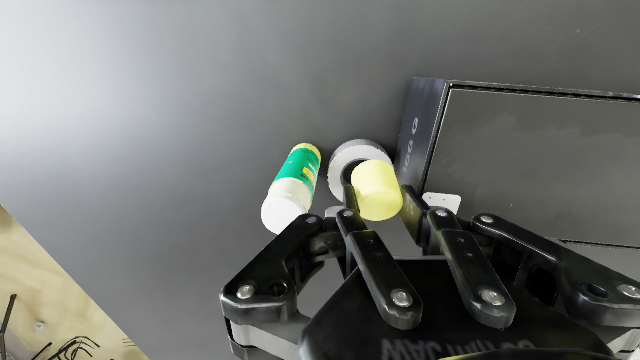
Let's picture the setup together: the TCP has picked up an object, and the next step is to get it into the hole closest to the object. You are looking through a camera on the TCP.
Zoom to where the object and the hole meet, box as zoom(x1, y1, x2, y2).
zoom(310, 60, 470, 220)
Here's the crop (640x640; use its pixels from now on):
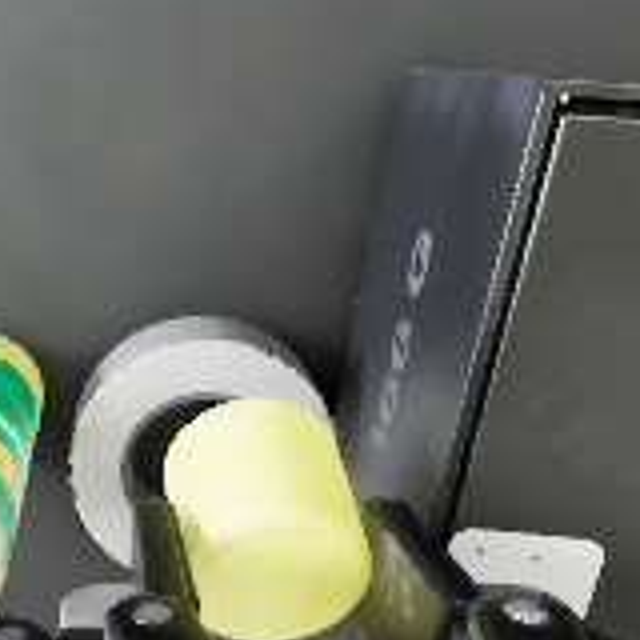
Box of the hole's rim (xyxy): [128, 400, 279, 538]
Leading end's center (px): x=250, y=466
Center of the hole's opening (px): x=203, y=471
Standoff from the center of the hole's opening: 39.9 mm
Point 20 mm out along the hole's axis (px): x=211, y=508
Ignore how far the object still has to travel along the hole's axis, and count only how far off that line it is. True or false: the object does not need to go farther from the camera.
False
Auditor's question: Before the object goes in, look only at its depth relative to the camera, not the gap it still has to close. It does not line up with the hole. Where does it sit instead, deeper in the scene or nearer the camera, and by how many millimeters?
Nearer the camera, 15.6 mm
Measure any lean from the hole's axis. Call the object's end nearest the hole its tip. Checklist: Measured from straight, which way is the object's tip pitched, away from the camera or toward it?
The tip is pitched 17° toward the camera.
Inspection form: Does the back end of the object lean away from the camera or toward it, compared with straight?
The back end leans 17° away from the camera.
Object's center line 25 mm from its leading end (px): x=271, y=565
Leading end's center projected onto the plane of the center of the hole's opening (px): x=227, y=396
